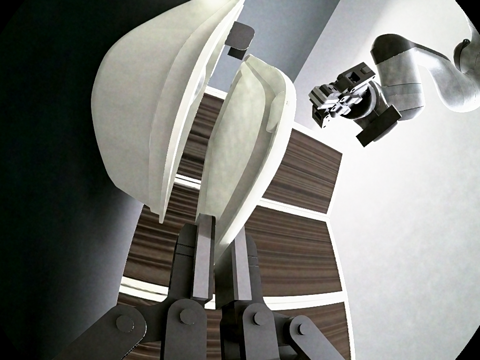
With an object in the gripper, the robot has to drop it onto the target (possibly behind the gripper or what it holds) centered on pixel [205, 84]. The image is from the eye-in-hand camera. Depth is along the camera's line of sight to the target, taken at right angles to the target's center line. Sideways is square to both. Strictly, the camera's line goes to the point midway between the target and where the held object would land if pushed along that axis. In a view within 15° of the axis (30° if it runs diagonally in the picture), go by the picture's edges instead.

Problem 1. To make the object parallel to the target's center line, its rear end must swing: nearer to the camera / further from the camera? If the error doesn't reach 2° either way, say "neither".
neither
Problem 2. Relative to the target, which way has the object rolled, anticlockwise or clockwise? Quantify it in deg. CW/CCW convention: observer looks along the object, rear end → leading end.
20.9° clockwise
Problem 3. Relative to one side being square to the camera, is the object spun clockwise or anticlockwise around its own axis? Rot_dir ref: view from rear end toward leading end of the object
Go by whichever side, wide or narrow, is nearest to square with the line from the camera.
Anticlockwise
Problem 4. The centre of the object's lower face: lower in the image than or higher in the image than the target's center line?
Lower
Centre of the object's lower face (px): (222, 129)
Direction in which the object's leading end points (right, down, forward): [-0.92, -0.27, -0.29]
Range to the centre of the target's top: 14.5 cm
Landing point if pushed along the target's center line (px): (192, 119)
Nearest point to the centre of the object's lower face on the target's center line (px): (236, 95)
